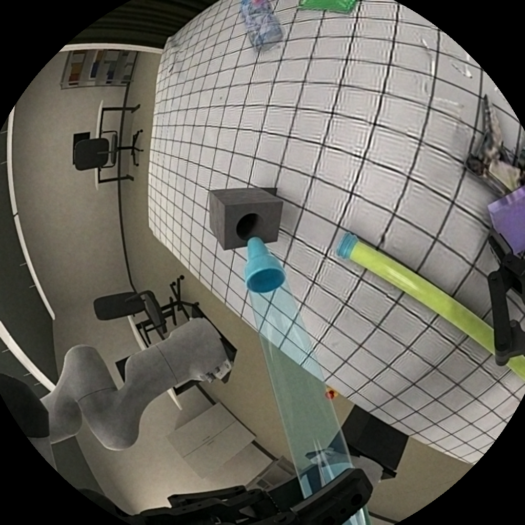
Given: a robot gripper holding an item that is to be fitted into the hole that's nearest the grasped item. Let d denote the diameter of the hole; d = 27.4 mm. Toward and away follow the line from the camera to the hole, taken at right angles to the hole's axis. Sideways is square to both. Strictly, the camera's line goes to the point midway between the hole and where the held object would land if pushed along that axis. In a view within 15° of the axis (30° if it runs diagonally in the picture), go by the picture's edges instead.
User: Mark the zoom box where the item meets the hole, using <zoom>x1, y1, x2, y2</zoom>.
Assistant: <zoom>180, 170, 350, 340</zoom>
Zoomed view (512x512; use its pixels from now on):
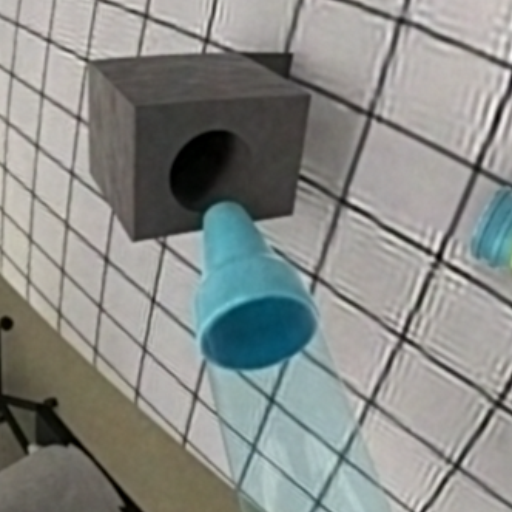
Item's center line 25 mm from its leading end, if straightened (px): (263, 259)
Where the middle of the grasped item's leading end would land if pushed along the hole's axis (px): (212, 203)
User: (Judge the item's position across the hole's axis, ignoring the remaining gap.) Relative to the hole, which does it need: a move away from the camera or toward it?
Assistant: toward
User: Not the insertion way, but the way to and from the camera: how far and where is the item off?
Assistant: 8.6 mm too far from the camera
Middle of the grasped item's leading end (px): (223, 216)
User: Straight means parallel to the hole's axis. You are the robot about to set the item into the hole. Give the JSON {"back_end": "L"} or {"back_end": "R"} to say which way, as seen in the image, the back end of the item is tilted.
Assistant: {"back_end": "L"}
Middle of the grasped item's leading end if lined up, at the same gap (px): (223, 184)
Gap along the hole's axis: 8.6 mm
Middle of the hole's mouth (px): (211, 172)
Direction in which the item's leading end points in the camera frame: [-0.23, -0.72, 0.66]
